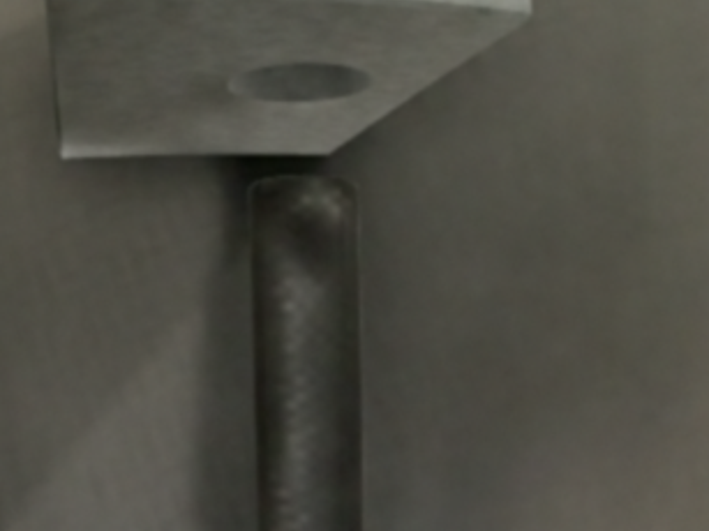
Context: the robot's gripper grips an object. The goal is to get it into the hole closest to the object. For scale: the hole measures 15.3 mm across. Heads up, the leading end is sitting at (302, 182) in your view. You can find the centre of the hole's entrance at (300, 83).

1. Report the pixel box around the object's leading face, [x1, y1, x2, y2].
[248, 173, 357, 191]
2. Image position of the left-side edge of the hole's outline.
(227, 87)
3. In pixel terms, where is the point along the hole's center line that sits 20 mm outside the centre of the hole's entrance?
(307, 269)
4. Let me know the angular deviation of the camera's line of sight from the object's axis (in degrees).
80
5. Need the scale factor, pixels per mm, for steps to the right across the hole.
9.5
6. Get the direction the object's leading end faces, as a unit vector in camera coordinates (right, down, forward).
[-0.03, -0.99, -0.15]
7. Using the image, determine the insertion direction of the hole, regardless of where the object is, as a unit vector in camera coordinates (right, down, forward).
[-0.04, -0.99, -0.16]
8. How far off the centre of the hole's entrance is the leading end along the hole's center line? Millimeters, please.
12 mm
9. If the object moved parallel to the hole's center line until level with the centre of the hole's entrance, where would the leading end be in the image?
(298, 72)
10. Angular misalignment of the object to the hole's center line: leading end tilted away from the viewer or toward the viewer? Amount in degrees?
0°
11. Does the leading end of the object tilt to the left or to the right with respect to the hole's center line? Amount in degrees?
1° right
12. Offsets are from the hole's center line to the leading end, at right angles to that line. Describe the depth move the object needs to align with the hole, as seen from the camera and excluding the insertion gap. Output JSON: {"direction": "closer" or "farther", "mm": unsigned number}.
{"direction": "farther", "mm": 4}
